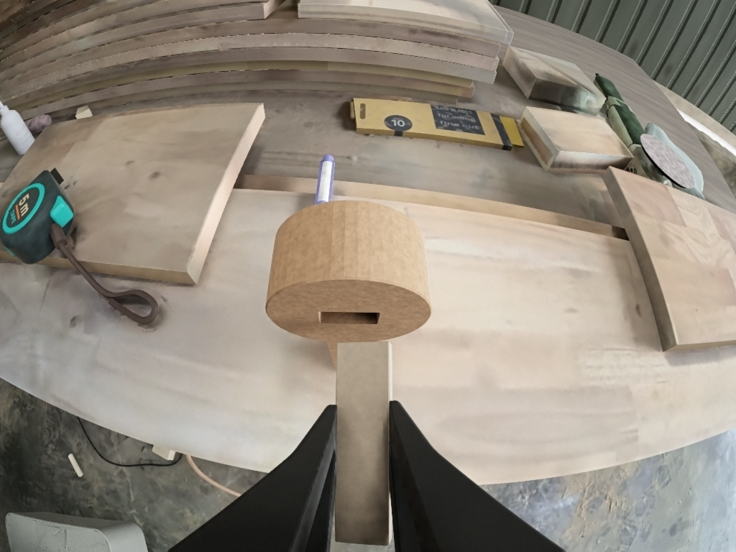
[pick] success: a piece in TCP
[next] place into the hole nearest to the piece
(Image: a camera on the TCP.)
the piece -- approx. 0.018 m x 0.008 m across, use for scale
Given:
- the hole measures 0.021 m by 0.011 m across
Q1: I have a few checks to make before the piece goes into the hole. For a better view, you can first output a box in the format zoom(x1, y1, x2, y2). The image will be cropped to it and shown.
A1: zoom(220, 220, 520, 520)
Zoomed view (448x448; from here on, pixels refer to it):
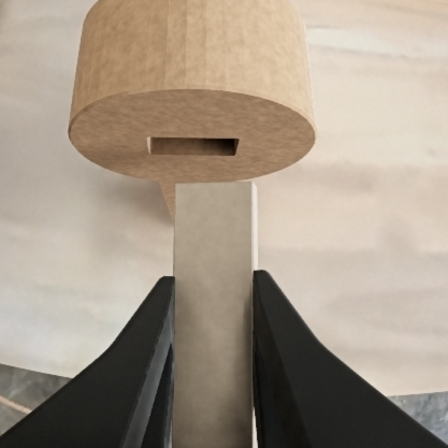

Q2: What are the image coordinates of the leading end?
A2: (216, 185)

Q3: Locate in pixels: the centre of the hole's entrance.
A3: (192, 146)

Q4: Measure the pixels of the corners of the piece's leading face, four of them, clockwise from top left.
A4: (174, 182), (253, 180), (257, 186), (183, 188)

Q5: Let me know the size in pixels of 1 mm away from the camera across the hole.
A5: 1.6

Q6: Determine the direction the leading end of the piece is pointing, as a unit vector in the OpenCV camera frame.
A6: [0.00, -0.93, 0.37]

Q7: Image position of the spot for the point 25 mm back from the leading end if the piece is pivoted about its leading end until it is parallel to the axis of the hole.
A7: (217, 293)

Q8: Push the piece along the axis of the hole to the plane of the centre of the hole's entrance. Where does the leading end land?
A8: (216, 149)

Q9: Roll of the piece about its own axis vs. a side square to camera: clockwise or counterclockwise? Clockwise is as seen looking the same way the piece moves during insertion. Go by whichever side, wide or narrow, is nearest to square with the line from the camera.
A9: Counterclockwise

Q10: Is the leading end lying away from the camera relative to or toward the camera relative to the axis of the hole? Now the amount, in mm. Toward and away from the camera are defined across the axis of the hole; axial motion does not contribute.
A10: 1.9 mm away

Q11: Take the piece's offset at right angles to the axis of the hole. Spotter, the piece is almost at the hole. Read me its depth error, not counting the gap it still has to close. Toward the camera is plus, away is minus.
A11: -1.9 mm

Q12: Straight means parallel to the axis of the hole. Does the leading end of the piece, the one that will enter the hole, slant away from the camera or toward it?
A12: toward

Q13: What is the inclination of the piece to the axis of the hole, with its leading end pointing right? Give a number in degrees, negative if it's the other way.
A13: +1

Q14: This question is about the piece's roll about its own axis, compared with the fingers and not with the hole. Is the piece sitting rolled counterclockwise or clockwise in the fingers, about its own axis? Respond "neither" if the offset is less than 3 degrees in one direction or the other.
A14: Counterclockwise

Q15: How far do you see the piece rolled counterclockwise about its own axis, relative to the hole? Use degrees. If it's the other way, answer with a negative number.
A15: +14

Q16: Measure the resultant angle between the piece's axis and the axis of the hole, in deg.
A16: 7
